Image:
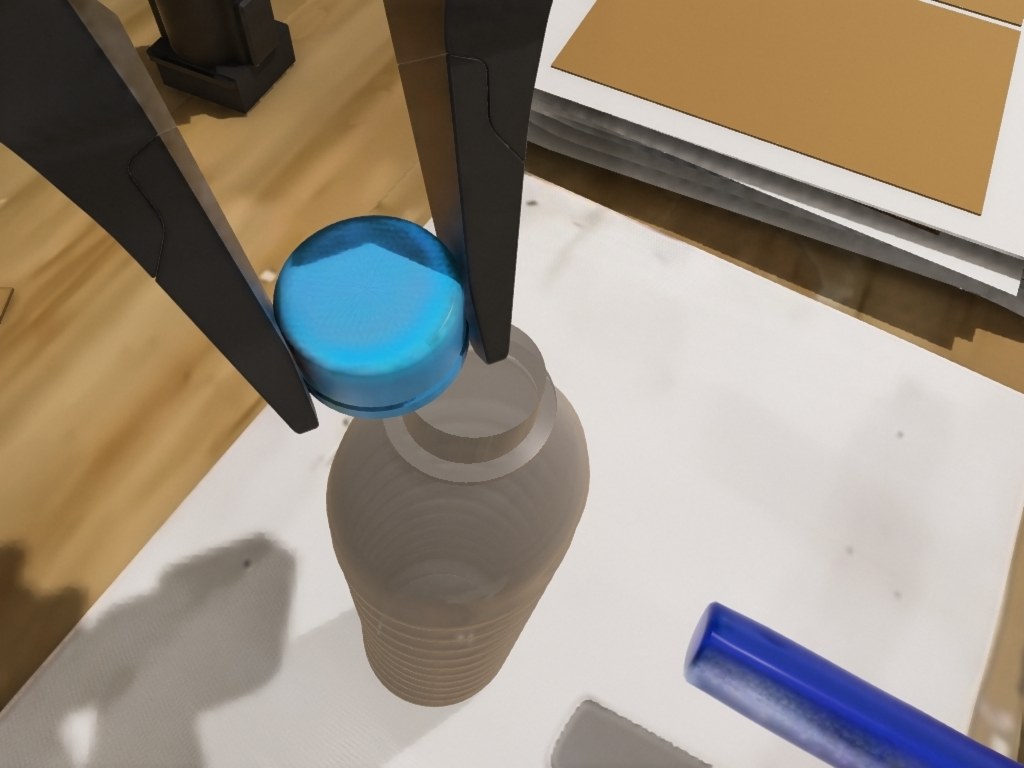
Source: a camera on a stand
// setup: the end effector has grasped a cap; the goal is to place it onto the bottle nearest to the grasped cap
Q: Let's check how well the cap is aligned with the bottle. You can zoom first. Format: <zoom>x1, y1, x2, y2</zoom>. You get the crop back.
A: <zoom>100, 0, 690, 590</zoom>
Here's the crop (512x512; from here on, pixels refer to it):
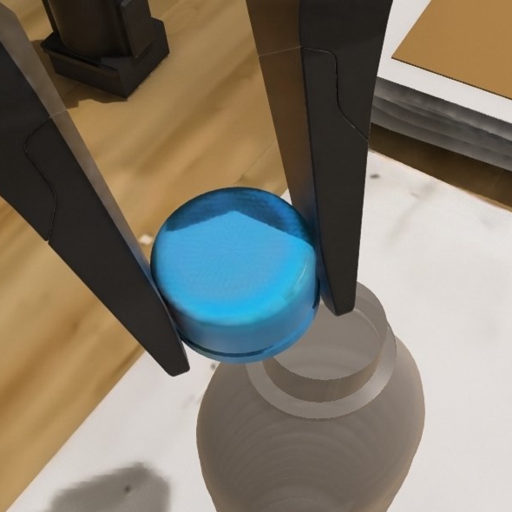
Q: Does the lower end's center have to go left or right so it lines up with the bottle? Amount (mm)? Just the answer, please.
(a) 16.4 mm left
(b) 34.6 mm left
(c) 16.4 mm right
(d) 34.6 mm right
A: c
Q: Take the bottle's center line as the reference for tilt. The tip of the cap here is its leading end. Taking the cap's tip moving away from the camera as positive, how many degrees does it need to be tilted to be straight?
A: -5°
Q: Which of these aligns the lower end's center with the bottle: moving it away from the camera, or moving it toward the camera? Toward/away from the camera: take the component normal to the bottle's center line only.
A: Toward
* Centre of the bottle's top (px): [325, 324]
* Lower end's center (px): [243, 293]
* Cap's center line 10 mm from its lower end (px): [236, 267]
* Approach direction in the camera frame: [-0.05, 0.52, 0.86]
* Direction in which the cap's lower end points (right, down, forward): [0.00, 0.44, 0.90]
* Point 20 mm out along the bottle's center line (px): [326, 266]
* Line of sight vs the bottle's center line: 32 degrees
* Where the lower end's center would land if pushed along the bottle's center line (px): [244, 301]
